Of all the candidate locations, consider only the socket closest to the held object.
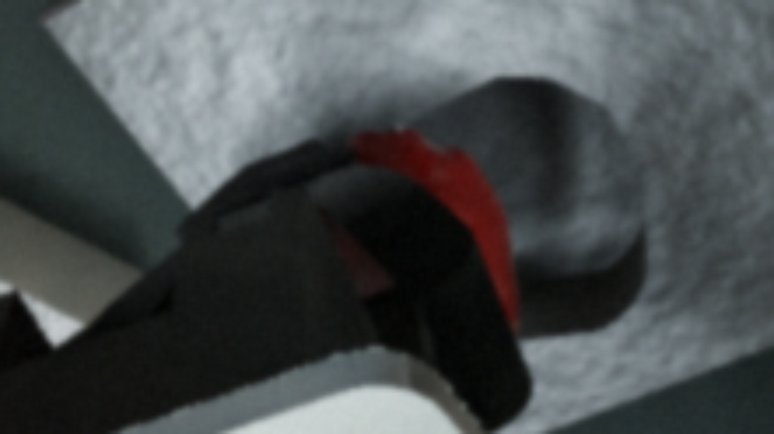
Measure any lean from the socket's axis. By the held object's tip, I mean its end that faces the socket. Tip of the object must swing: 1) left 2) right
2
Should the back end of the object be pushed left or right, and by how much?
Left, 7°
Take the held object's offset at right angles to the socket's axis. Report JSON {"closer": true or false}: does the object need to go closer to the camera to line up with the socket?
{"closer": true}
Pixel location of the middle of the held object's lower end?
[363, 268]
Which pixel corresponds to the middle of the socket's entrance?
[492, 219]
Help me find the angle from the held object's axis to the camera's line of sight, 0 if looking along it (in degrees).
37
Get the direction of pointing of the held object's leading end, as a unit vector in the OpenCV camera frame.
[0.02, -0.44, 0.90]
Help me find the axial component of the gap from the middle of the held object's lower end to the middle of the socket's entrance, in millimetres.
10
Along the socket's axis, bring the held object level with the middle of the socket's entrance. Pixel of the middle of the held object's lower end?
[373, 233]
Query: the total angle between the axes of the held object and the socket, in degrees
7
